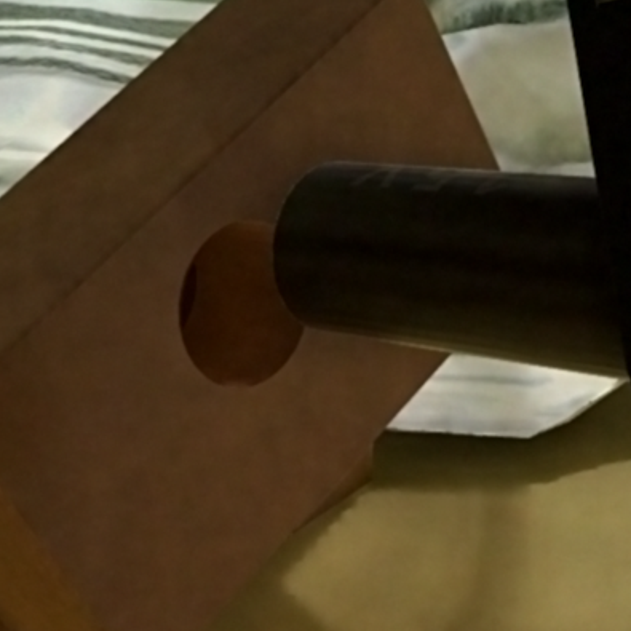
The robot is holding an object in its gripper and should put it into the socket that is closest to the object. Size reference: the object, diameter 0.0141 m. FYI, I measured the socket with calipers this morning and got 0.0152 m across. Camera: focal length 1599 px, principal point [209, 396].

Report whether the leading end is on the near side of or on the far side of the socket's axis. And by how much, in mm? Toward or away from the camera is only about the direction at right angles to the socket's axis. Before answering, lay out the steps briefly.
Leading end at [314, 245], socket at [245, 304]
Gap along the axis ≈ 10.0 mm
Pushed straight in, it lands at [239, 235]
Its miss has a component of 16.5 px to the near side
Scale that way ≈ 8.55 px/mm
Offset = 16.5 / 8.55 = 1.9 mm
Answer: near side, 1.9 mm

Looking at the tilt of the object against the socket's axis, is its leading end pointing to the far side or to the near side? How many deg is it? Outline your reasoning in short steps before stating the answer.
If it were straight, the object would be seen about 42° from end-on
It's seen about 48° from end-on
Its tail end leans 48 - 42 = 6° to the far side, so its leading end points to the near side
Answer: near side, 6°

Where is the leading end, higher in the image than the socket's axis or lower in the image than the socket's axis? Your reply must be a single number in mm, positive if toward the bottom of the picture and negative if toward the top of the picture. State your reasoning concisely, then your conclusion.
Leading end at [314, 245], socket at [245, 304]
Gap along the axis ≈ 10.0 mm
Pushed straight in, it lands at [239, 235]
Its miss has a component of 67.3 px toward the top of the picture
Scale that way ≈ 11.19 px/mm
Offset = 67.3 / 11.19 = 6.0 mm
Answer: -6.0

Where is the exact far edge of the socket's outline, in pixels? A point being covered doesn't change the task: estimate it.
[308, 313]

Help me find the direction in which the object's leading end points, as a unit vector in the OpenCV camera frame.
[-0.69, -0.15, 0.70]

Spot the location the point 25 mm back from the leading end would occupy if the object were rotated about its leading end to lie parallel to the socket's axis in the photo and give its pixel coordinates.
[546, 274]
